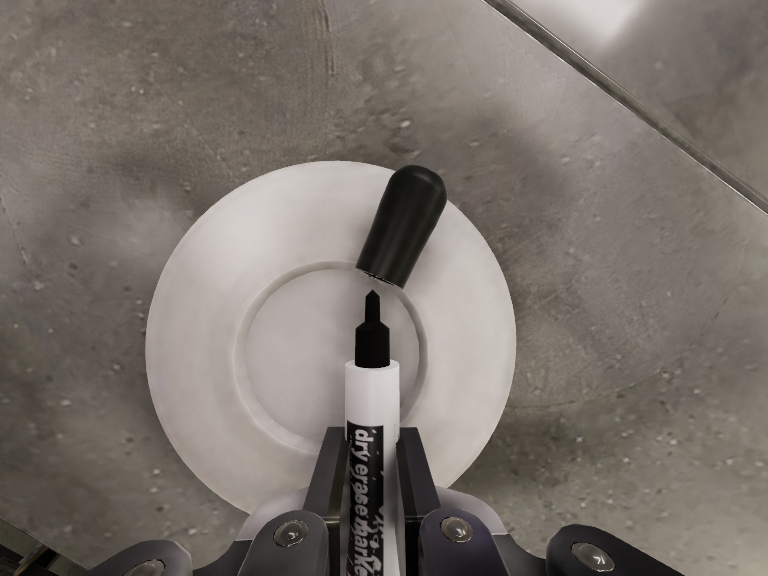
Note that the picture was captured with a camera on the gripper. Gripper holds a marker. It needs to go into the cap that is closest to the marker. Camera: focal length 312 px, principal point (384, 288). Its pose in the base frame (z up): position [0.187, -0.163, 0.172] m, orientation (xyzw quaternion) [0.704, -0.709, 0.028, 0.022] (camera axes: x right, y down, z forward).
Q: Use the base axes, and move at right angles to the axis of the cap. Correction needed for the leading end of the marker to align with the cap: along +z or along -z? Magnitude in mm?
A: Can't tell exactly from this view: probably between 23.0 mm -z and 1.0 mm -z. A closer look or another angle would help.
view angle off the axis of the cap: 87°
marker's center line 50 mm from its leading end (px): (372, 466)
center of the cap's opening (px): (378, 278)
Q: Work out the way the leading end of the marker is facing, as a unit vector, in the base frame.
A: [1.00, -0.01, 0.01]
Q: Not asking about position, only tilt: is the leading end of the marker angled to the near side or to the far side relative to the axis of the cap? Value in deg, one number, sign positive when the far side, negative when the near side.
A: -1
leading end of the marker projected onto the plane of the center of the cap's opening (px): (378, 276)
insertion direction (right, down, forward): [0.41, -0.91, 0.03]
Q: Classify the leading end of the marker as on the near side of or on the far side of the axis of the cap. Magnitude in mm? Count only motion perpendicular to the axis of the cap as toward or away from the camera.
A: Unclear from this view: somewhere between 31.0 mm to the near side and 5.0 mm to the near side. A closer look or another angle would help.
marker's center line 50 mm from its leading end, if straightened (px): (298, 454)
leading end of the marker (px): (372, 289)
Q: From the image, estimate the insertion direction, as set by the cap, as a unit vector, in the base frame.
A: [0.91, -0.41, 0.01]
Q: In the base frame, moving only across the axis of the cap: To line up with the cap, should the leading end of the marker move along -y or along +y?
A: -y
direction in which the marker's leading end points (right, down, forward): [0.00, -1.00, 0.00]
